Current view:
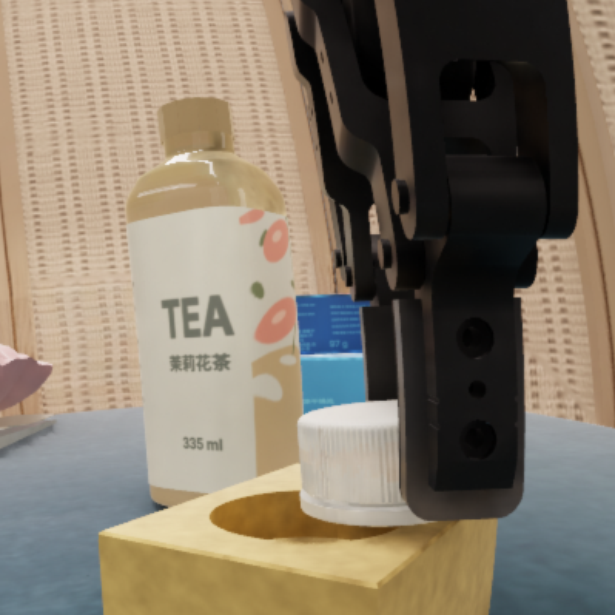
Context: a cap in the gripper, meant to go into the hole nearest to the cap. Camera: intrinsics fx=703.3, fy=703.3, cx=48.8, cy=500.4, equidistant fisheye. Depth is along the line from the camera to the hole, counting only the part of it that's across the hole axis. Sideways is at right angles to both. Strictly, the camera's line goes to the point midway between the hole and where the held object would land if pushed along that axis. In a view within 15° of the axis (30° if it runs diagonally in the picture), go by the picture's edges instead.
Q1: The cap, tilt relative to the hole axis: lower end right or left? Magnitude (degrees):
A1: 4° right

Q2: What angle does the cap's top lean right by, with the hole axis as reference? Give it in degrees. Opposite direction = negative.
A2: -4
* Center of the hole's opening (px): [309, 512]
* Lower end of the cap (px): [389, 500]
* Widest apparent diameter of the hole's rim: 200 px
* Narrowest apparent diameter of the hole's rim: 52 px
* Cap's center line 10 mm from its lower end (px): [387, 452]
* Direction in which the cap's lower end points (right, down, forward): [0.15, 0.97, 0.20]
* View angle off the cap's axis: 76°
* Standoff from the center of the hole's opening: 1.5 mm
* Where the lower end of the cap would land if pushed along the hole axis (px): [389, 507]
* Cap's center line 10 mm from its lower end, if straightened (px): [390, 452]
